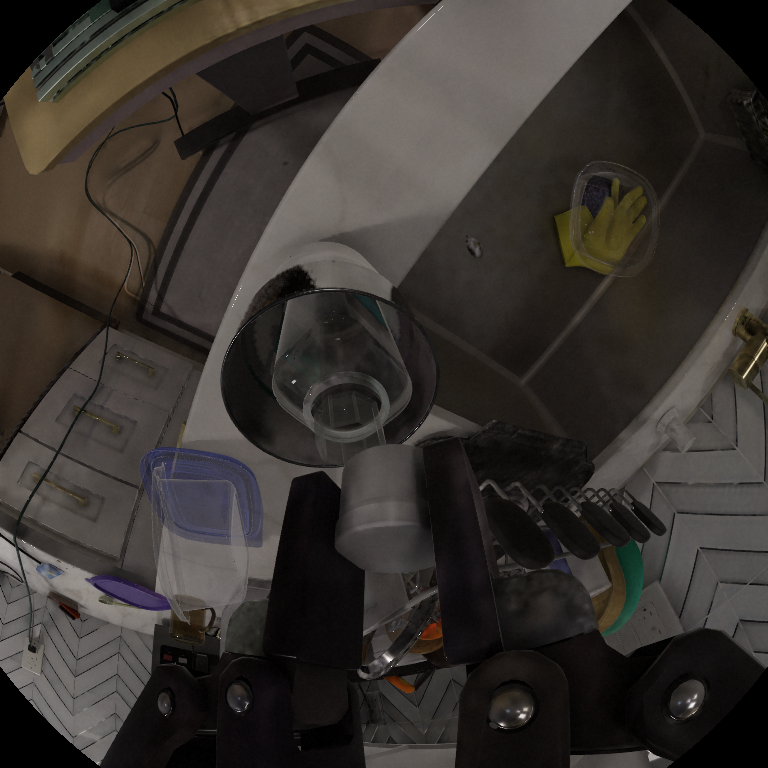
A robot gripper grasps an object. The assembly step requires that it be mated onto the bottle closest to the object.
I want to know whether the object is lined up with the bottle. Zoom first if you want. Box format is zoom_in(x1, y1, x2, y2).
zoom_in(240, 370, 480, 610)
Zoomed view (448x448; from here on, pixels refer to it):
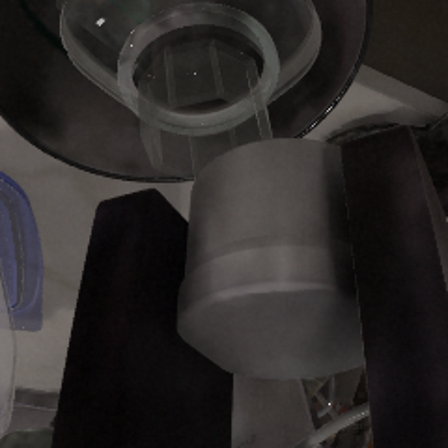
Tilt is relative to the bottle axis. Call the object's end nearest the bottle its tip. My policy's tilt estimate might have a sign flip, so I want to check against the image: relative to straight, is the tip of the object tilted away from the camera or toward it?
The tip is tilted away from the camera.
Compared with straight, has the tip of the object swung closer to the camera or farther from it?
farther
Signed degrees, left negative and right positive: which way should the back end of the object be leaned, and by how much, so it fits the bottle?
+10°
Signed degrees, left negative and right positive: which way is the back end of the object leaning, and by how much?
-10°
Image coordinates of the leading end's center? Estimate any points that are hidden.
(286, 201)
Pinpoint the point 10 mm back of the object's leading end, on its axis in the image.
(288, 271)
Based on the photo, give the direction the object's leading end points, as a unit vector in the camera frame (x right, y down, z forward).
[0.00, -0.59, 0.81]
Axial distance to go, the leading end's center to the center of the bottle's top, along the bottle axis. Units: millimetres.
11.8 mm
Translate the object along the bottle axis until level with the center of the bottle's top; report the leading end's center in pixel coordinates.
(268, 132)
